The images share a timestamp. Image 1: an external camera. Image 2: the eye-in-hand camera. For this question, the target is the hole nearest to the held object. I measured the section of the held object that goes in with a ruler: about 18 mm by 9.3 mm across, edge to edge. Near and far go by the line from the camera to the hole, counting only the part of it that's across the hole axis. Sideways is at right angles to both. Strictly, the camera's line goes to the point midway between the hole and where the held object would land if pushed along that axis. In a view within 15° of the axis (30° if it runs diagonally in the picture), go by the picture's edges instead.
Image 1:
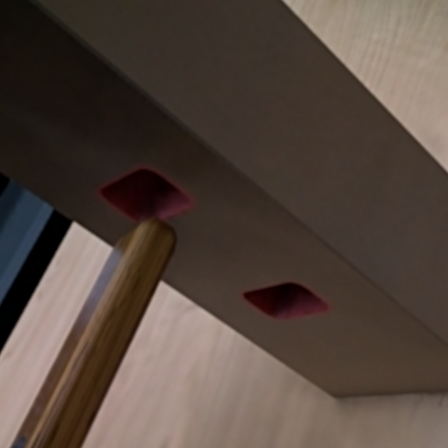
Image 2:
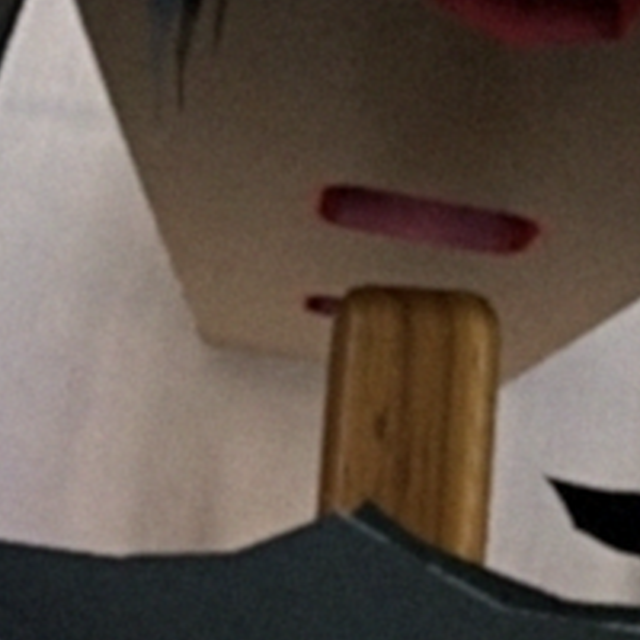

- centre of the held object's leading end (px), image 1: (152, 230)
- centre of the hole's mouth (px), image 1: (144, 197)
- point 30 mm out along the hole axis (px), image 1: (87, 311)
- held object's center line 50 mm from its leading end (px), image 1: (49, 436)
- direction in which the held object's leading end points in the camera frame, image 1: [0.28, -0.78, 0.56]
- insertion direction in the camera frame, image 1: [0.30, -0.82, 0.49]
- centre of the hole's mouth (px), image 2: (426, 222)
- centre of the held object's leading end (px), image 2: (418, 289)
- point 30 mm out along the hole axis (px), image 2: (384, 508)
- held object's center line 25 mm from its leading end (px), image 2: (402, 522)
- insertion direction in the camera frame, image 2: [0.14, -0.95, 0.26]
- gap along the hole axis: 6.1 mm
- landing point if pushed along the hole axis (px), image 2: (426, 236)
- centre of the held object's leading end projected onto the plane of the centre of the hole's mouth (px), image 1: (162, 209)

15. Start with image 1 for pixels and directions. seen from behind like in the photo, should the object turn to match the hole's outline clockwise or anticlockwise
clockwise

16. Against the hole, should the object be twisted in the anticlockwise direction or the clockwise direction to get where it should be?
clockwise

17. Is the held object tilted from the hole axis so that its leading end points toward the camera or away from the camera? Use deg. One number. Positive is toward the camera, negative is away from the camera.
-4

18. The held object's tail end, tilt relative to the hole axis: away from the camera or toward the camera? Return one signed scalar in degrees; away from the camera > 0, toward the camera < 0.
-4

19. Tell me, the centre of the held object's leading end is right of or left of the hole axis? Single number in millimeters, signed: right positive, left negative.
4.7

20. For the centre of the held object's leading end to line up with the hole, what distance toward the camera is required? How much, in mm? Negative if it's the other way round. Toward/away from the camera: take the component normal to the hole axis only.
1.1

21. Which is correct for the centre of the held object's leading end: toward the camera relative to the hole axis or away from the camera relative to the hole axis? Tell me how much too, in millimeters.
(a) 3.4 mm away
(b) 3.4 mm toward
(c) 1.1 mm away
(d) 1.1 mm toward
c
